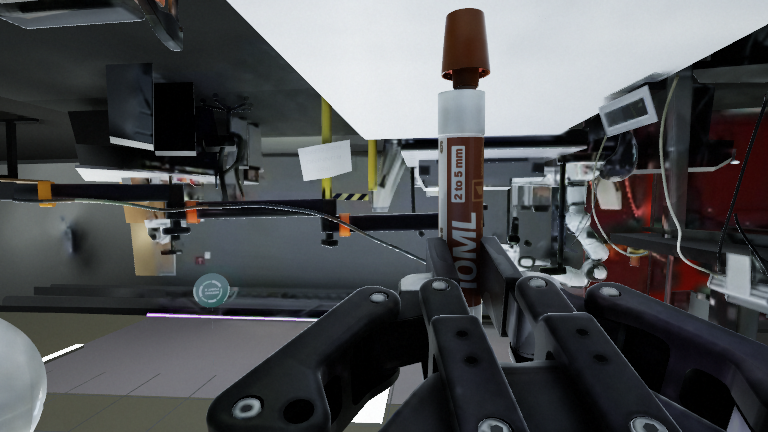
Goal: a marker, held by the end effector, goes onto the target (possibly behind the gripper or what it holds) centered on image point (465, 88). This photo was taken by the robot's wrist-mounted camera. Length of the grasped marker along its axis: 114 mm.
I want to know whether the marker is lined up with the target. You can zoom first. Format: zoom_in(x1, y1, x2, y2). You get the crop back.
zoom_in(390, 40, 550, 200)
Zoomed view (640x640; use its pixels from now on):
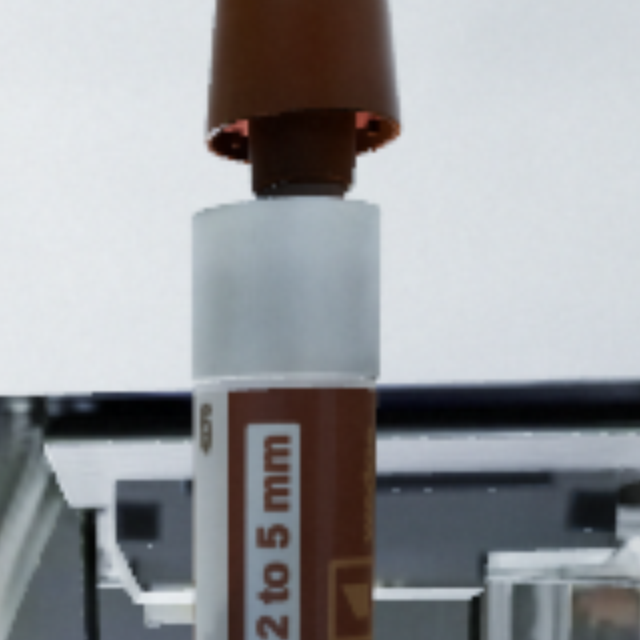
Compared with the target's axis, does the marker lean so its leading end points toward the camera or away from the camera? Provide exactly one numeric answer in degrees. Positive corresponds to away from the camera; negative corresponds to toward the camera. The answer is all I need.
-5
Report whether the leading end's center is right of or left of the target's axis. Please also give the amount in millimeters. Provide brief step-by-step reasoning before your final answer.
Leading end at (285, 211), target at (302, 194)
Gap along the axis ≈ 3.0 mm
Pushed straight on, it lands at (284, 180)
Its miss has a component of 17.5 px left
Scale that way ≈ 10.58 px/mm
Offset = 17.5 / 10.58 = 1.7 mm
Answer: left, 1.7 mm
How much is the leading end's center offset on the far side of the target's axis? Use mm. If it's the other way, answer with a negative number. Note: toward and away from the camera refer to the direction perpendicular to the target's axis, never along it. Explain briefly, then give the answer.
Leading end at (285, 211), target at (302, 194)
Gap along the axis ≈ 3.0 mm
Pushed straight on, it lands at (284, 180)
Its miss has a component of 15.6 px toward the camera
Scale that way ≈ 2.73 px/mm
Offset = 15.6 / 2.73 = 5.7 mm
Answer: -5.7
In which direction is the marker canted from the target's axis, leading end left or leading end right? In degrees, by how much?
right, 1°
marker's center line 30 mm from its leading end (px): (283, 529)
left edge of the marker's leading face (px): (190, 215)
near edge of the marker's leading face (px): (284, 196)
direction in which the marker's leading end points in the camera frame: [-0.02, -0.99, -0.13]
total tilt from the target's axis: 6°
